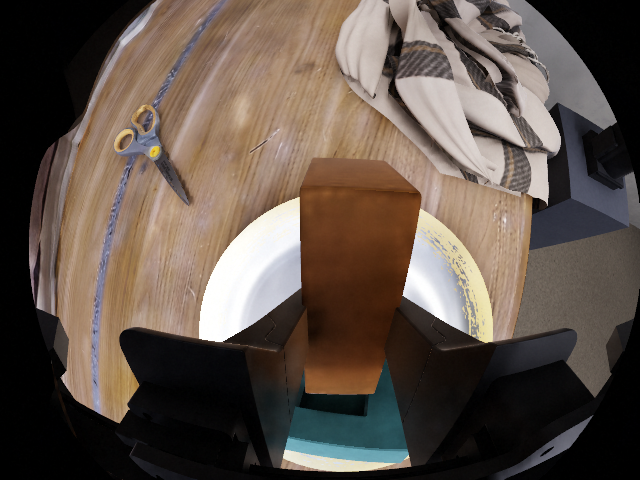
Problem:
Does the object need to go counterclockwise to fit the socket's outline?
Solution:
No
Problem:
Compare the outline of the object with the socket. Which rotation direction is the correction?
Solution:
Clockwise
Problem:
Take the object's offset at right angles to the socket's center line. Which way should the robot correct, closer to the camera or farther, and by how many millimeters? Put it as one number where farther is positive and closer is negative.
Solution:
-1.7 mm
